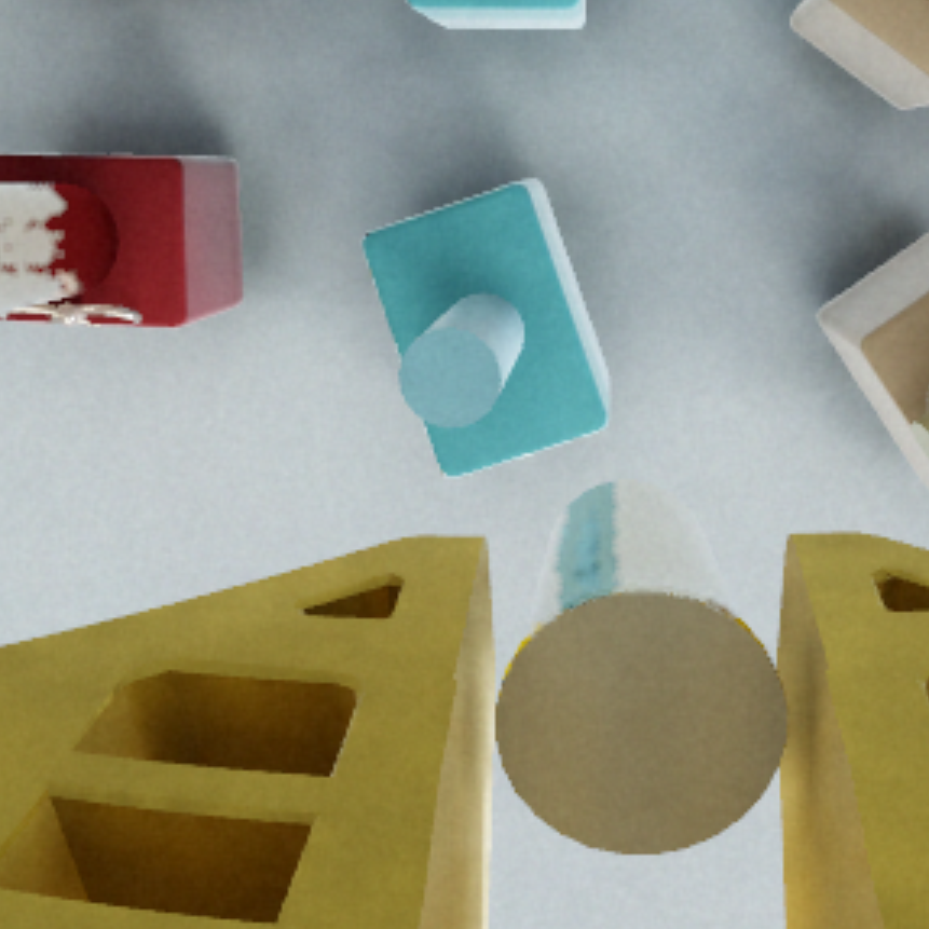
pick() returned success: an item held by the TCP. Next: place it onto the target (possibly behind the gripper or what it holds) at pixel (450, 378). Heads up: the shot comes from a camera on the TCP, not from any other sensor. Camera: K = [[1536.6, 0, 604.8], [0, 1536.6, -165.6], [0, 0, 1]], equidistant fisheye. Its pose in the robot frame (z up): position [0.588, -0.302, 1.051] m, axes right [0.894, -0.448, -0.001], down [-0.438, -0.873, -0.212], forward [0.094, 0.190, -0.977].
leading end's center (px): [627, 556]
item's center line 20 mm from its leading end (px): [632, 615]
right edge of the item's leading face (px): [707, 555]
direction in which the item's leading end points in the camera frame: [0.00, 0.26, 0.96]
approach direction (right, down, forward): [0.00, 0.21, 0.98]
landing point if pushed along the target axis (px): [624, 505]
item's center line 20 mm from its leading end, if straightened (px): [630, 630]

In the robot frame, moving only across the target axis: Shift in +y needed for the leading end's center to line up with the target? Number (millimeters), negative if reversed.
17.5

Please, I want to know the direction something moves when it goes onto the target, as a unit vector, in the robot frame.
[0.00, 0.00, -1.00]

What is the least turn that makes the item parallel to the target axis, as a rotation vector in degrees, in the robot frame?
[3, -2, 0]

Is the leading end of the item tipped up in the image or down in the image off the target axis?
down

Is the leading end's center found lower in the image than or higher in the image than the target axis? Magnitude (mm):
11.7 mm lower

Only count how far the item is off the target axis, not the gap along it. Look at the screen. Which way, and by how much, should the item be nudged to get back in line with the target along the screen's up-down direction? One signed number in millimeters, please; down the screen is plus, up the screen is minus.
-11.7 mm

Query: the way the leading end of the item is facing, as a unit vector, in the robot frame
[-0.03, -0.05, -1.00]
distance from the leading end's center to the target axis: 19.6 mm
